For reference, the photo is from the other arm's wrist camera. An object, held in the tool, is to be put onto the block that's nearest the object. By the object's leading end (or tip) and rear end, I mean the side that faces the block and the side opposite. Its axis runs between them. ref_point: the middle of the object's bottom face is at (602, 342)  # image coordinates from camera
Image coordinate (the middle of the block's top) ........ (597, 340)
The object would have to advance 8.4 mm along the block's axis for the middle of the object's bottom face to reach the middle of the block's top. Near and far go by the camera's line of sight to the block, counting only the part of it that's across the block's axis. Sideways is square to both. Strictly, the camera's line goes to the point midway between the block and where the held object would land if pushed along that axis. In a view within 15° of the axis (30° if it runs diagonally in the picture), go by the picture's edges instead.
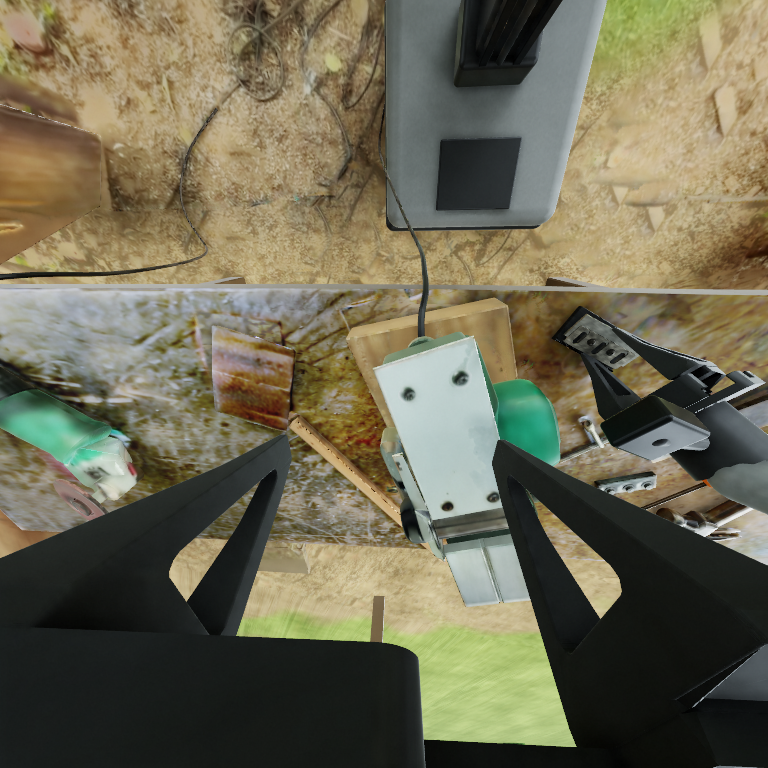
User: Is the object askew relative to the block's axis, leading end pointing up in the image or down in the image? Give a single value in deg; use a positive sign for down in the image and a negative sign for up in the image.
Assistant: -16
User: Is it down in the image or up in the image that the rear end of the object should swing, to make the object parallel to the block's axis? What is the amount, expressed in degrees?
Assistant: Up, 16°
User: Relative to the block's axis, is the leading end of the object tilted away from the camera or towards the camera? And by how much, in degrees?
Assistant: Away, 4°
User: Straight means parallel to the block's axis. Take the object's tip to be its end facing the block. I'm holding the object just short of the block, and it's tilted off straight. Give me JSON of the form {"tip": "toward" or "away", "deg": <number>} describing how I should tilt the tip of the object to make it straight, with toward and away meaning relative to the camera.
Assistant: {"tip": "toward", "deg": 4}
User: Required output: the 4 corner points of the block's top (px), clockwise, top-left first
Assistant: (581, 306), (642, 340), (611, 371), (553, 340)
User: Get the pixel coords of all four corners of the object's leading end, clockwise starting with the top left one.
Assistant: (559, 337), (586, 313), (648, 347), (616, 368)
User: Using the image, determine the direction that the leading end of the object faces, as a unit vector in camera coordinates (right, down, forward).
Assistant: [0.24, -0.65, 0.72]
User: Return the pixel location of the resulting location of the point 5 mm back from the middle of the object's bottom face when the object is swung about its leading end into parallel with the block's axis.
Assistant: (605, 344)
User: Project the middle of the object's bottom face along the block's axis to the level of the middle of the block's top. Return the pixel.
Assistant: (597, 340)
